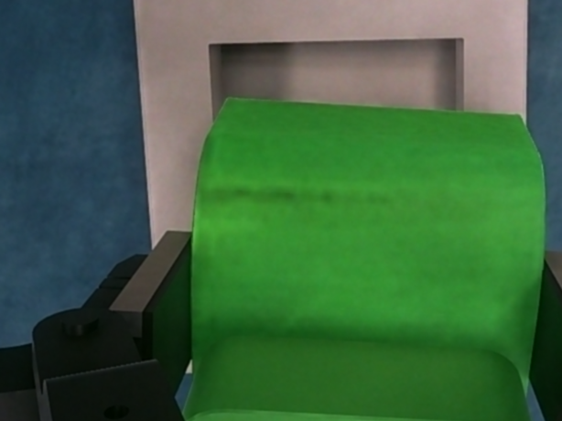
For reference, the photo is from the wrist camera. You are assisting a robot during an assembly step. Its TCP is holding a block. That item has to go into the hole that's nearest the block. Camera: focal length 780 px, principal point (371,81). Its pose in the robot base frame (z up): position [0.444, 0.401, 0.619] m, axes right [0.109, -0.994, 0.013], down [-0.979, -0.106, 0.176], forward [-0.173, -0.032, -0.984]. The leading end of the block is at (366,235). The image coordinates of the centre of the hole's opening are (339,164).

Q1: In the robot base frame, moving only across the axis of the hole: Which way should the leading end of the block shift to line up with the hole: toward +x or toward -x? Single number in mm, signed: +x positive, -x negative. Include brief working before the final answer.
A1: Move to the right ≈ -7.0 mm, along [0.07, -1.00, 0.00]
Move further from the camera ≈ -7.3 mm, along [-1.00, -0.07, 0.00]
x: -7.0 × 0.07 + -7.3 × -1.0 = 6.8 mm
Final answer: 6.8

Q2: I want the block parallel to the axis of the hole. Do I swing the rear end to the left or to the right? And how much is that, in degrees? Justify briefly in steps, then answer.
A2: Leading end at (366,235)
50 mm back along its center line: (361,389)
If it were straight, that would be at (367,350)
The difference has a component of 4.9 px to the left
At about 6.15 px/mm, that's 4.9 / 6.15 = 0.8 mm
Its rear end leans asin(0.8 / 50) = 1° that way, so its leading end points to the right
Final answer: right, 1°

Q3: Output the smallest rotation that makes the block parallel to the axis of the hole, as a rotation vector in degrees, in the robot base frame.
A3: [0, 8, 0]

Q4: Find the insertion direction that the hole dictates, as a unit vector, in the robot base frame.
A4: [0.00, 0.00, -1.00]

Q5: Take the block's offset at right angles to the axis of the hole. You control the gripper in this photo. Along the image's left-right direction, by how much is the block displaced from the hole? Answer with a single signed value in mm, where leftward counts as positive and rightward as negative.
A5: -7.0 mm

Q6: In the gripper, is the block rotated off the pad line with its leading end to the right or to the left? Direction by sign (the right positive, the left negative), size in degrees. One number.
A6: 0

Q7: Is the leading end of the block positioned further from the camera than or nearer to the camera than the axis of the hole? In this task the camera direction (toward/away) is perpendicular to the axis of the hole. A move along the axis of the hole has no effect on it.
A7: further

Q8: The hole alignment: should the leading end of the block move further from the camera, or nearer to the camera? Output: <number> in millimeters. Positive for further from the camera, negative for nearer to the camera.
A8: -7.3

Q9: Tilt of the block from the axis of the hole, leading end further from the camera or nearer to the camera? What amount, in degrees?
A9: nearer, 8°

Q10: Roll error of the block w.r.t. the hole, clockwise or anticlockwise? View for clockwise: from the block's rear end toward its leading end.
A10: clockwise

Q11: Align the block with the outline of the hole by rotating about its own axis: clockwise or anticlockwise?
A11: anticlockwise

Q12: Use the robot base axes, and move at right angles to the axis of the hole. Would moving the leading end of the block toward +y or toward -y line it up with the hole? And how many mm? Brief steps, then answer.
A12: Move to the right ≈ -7.0 mm, along [0.07, -1.00, 0.00]
Move further from the camera ≈ -7.3 mm, along [-1.00, -0.07, 0.00]
y: -7.0 × -1.0 + -7.3 × -0.07 = 7.5 mm
Final answer: +y, 7.5 mm
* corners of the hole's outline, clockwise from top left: (208,43), (463,37), (463,277), (222,283)
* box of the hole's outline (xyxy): [208, 37, 463, 283]
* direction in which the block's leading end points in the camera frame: [0.01, -0.32, 0.95]
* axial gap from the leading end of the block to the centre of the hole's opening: 31.3 mm
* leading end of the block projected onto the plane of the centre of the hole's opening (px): (365,191)
